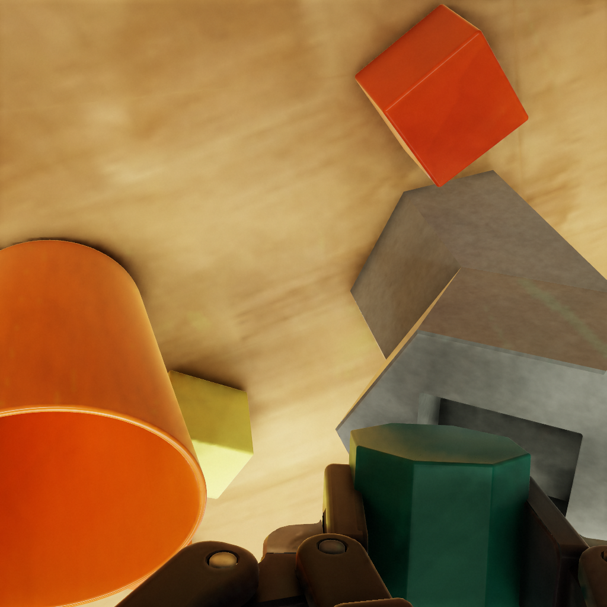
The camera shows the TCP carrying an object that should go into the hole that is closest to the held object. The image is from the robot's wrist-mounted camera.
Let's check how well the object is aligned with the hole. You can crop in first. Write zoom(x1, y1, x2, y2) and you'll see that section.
zoom(247, 247, 607, 607)
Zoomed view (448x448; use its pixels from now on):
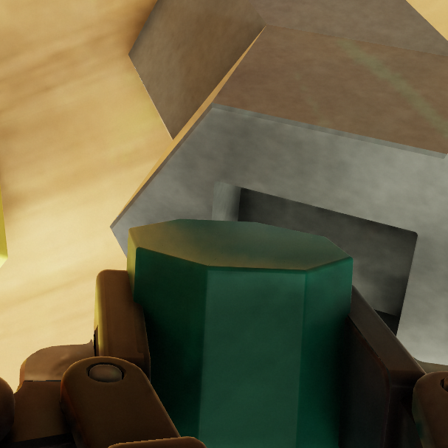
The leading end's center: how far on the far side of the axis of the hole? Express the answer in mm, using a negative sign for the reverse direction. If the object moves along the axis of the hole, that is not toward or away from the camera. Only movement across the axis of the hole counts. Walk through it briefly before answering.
Leading end at x=285, y=325, hole at x=300, y=284
Gap along the axis ≈ 12.7 mm
Pushed straight in, it lands at x=300, y=285
Its miss has a component of 0.6 px away from the camera
Scale that way ≈ 3.71 px/mm
Offset = 0.6 / 3.71 = 0.2 mm
So: 0.2
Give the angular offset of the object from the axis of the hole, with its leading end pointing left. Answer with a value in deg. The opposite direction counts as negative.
-24
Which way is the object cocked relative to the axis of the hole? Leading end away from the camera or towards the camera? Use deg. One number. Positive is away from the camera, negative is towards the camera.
18
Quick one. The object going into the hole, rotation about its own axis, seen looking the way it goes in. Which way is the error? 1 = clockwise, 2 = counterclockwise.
2
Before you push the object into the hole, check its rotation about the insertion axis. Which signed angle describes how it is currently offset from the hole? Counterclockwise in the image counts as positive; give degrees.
+13°
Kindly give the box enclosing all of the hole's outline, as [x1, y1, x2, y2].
[203, 180, 418, 387]
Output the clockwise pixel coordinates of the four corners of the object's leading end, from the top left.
x=249, y=220, x=334, y=238, x=323, y=439, x=239, y=406
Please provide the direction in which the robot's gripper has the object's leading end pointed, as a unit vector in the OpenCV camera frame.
[0.71, 0.01, 0.70]
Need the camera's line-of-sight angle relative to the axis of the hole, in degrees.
41 degrees
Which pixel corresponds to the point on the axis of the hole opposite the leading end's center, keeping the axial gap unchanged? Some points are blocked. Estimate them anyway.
x=284, y=324
